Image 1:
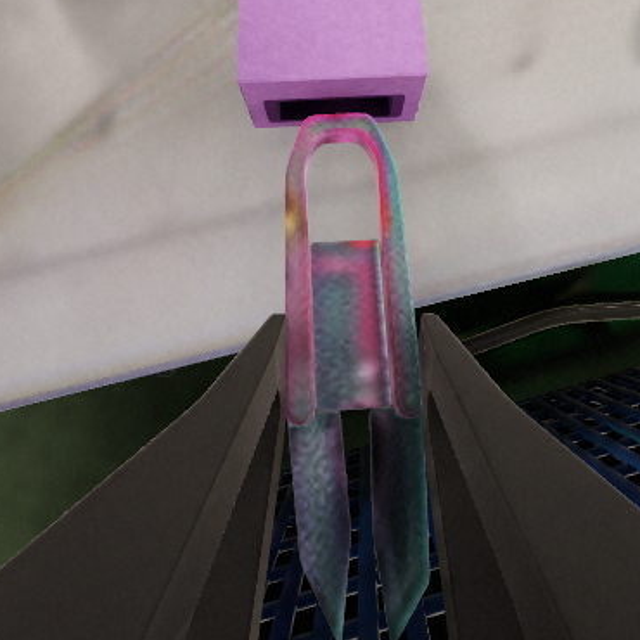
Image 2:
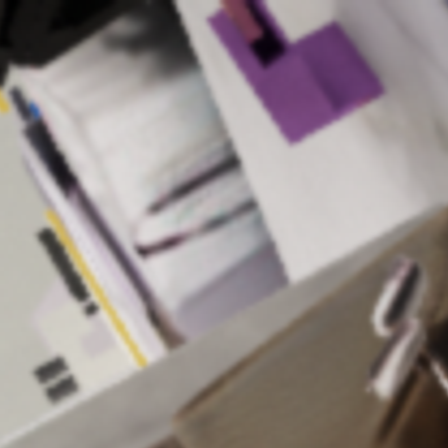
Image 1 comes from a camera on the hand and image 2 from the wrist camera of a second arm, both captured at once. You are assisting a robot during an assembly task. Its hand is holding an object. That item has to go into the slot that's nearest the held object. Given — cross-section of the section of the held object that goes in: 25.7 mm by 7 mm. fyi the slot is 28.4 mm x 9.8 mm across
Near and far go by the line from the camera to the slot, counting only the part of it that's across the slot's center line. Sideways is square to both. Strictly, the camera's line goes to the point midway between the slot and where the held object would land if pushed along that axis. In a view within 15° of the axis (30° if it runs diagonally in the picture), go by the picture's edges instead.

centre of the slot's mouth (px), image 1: [334, 109]
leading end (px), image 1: [338, 119]
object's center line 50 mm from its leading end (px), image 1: [350, 329]
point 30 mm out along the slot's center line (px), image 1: [340, 224]
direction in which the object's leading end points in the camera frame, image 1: [-0.06, -0.94, 0.32]
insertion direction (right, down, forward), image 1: [-0.05, -0.95, 0.32]
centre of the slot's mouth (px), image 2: [257, 32]
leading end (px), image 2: [248, 27]
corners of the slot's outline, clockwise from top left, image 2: [231, 16], [251, 1], [282, 48], [262, 63]
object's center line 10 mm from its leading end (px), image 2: [237, 10]
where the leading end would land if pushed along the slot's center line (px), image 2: [253, 33]
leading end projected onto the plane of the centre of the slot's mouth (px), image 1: [337, 105]
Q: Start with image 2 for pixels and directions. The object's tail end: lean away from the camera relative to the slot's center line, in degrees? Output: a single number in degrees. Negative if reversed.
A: 0
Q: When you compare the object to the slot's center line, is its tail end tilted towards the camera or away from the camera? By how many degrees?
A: 0°
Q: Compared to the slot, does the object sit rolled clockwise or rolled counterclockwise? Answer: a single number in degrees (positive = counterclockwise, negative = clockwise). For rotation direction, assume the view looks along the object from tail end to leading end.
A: -2
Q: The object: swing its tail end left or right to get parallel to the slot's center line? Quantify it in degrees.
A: 0°
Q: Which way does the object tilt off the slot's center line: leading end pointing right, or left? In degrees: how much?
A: 0°
